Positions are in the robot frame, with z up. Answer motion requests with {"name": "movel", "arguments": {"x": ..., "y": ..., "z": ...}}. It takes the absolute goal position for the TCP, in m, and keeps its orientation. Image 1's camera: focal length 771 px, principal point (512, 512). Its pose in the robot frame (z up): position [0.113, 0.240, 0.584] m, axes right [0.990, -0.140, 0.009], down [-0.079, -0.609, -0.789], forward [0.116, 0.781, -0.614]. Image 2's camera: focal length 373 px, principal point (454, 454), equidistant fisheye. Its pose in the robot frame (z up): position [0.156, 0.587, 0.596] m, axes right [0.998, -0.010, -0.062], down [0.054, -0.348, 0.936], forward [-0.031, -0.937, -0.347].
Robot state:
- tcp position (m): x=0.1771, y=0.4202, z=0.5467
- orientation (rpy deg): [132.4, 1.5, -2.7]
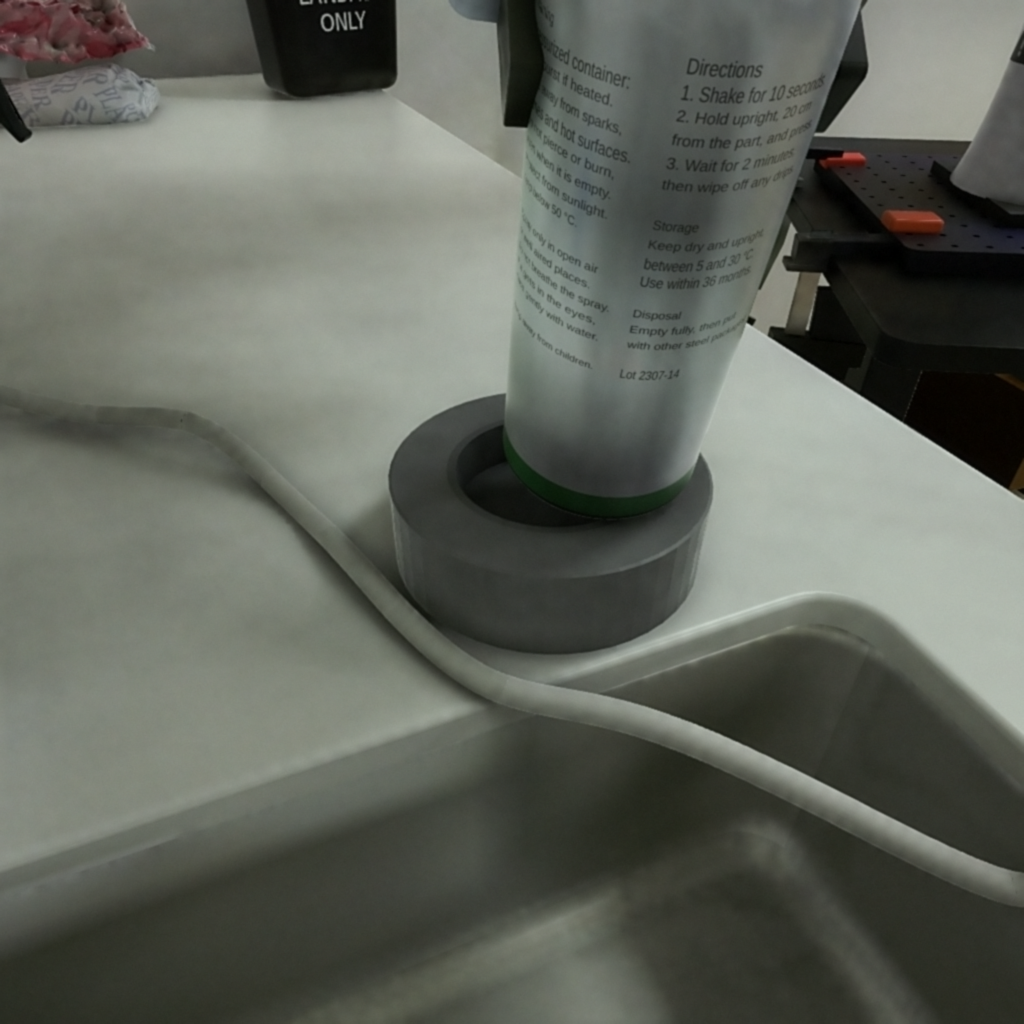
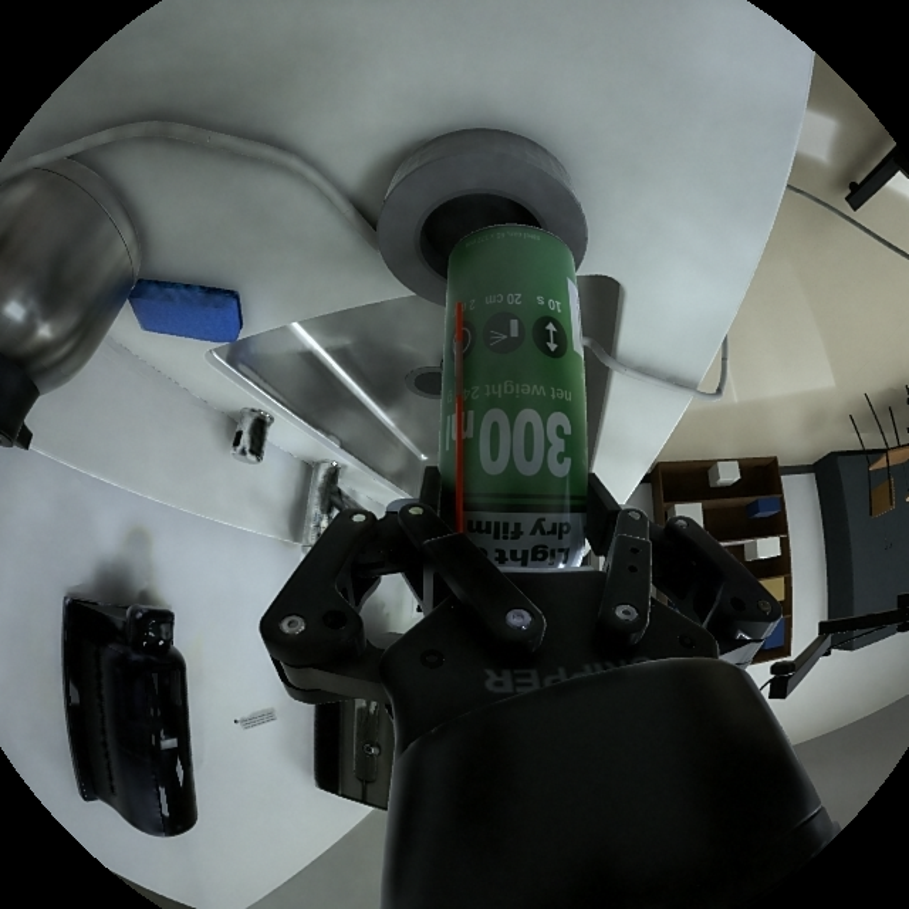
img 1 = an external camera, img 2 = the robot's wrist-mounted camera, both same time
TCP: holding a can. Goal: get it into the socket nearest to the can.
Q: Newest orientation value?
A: [132.4, 1.5, -2.7]
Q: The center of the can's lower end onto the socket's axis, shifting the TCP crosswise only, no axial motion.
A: {"name": "movel", "arguments": {"x": 0.1614, "y": 0.4237, "z": 0.5467}}
